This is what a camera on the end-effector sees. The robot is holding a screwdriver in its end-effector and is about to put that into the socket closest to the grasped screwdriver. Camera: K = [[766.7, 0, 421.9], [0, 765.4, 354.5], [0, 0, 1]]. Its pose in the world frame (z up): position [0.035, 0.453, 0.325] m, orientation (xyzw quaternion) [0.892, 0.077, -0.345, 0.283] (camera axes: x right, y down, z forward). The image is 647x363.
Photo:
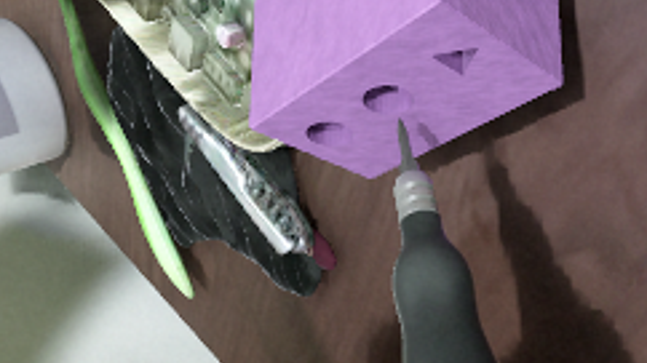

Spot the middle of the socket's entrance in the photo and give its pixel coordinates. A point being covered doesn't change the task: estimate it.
x=388, y=100
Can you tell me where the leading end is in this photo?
x=399, y=119
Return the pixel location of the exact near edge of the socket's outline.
x=388, y=85
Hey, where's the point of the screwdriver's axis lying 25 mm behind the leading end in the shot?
x=420, y=222
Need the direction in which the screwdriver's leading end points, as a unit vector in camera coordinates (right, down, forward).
[-0.17, -0.90, 0.39]
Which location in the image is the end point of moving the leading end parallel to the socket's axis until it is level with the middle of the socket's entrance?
x=399, y=98
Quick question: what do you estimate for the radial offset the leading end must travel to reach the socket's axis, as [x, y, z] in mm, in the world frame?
[-2.1, -0.3, 1.3]
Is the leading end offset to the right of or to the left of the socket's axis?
right
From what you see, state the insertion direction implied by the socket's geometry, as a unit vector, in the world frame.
[-0.46, 0.68, -0.57]
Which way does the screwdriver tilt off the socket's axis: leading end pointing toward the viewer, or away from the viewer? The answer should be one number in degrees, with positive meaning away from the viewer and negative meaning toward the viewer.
10
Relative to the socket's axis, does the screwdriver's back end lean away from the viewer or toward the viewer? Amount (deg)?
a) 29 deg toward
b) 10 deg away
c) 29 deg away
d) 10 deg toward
d
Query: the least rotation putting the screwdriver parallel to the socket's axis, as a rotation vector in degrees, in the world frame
[3, -7, -11]
